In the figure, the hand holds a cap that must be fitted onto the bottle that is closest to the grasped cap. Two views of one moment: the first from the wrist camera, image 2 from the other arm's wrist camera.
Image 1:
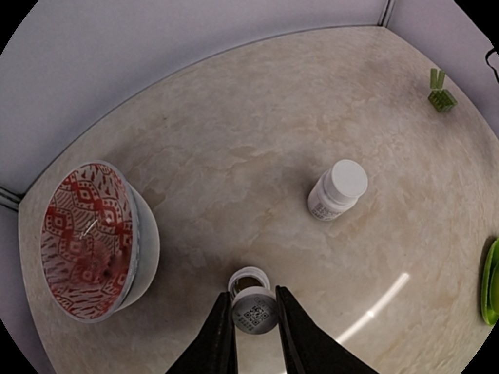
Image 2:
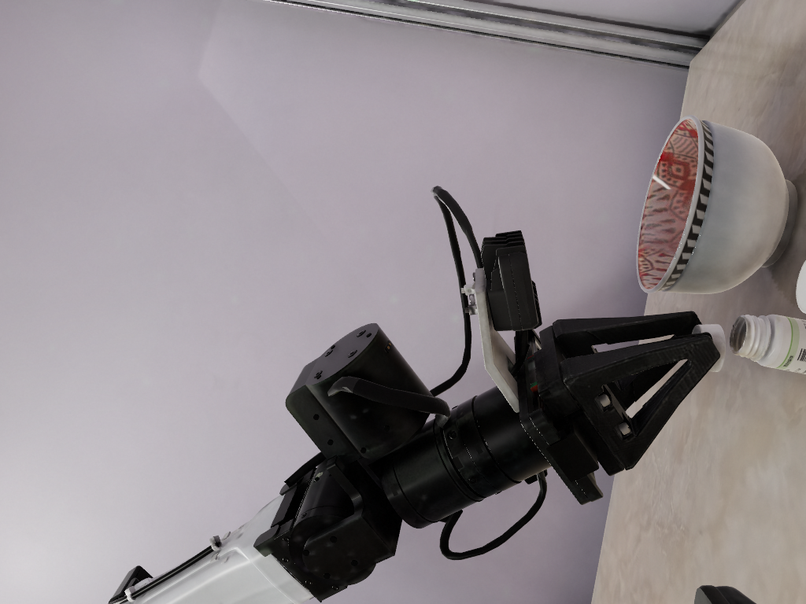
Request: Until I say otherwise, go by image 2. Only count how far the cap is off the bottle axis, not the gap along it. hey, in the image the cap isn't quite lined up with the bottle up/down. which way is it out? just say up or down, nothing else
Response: down
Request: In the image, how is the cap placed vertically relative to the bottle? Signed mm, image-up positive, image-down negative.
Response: -9.3 mm
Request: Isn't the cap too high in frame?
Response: No
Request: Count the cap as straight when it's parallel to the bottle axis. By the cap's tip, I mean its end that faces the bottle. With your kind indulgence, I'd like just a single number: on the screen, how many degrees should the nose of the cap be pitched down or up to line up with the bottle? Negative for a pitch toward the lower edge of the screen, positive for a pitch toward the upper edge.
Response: -9.1°
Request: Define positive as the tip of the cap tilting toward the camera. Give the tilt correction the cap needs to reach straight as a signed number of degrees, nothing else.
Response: -2.6
